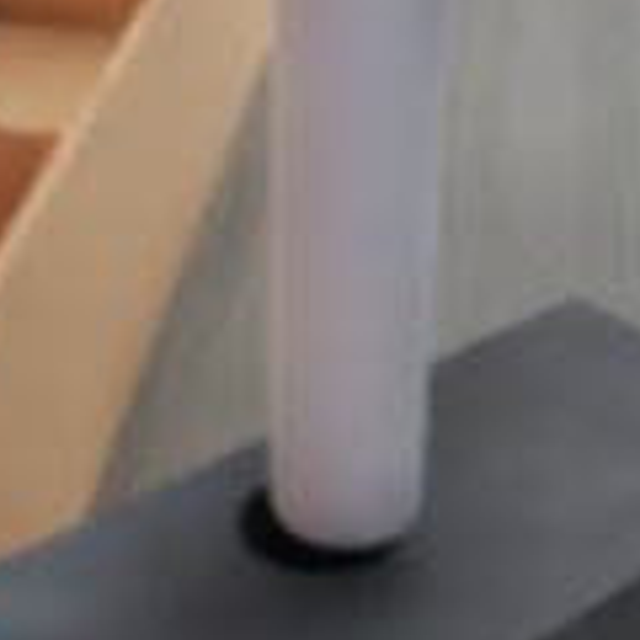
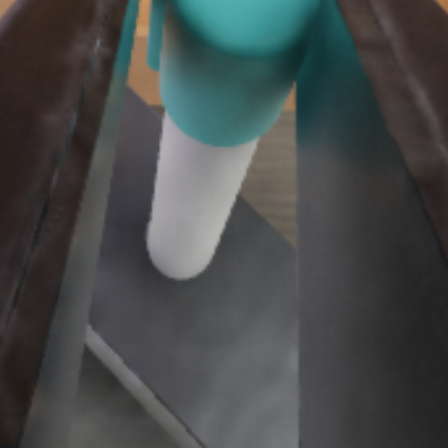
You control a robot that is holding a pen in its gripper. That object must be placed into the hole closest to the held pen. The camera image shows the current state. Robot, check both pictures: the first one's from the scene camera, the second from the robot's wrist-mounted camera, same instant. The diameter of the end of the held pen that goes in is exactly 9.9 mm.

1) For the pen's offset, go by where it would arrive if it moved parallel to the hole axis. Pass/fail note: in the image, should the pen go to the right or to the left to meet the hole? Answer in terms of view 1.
To the left
